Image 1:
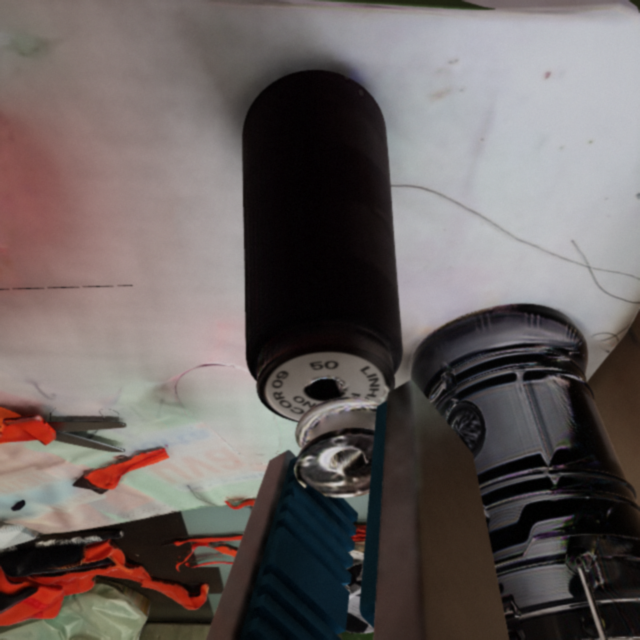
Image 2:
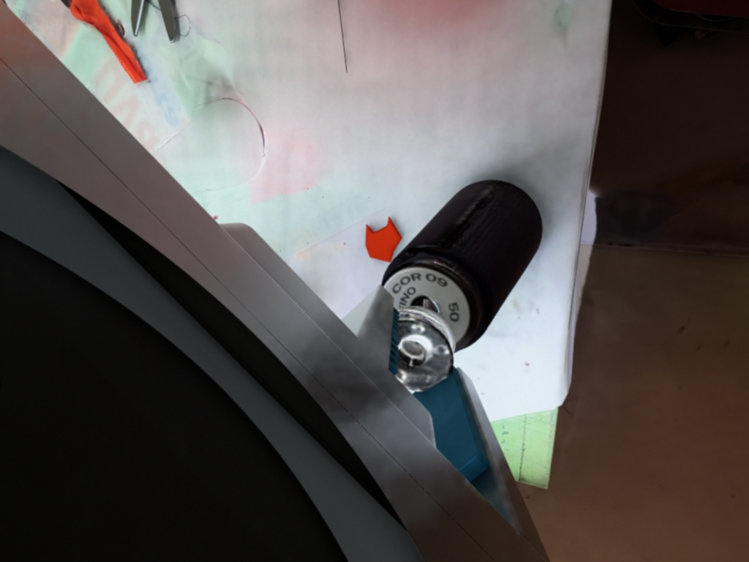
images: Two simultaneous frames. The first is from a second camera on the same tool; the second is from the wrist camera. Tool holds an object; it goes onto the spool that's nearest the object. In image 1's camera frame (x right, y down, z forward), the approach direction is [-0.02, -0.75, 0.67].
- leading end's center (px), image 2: [418, 338]
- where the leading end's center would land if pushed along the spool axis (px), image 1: [341, 385]
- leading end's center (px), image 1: [344, 429]
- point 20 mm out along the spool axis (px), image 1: [328, 469]
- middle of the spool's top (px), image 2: [425, 311]
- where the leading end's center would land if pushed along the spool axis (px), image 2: [430, 322]
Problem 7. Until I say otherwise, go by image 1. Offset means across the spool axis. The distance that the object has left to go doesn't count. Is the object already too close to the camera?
Yes
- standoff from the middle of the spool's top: 0.011 m
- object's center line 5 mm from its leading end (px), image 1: [346, 448]
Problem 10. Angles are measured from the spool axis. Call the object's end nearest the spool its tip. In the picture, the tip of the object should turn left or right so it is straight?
right
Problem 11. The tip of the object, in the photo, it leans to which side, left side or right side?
left
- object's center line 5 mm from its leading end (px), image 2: [415, 347]
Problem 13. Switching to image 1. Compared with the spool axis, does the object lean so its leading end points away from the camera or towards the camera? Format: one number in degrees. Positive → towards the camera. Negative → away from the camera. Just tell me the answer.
-8
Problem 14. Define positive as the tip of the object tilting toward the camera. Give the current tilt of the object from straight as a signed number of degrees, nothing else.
-8
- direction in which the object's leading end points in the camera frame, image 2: [0.28, -0.38, 0.88]
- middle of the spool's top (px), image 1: [325, 388]
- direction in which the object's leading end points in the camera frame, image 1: [-0.07, -0.65, 0.76]
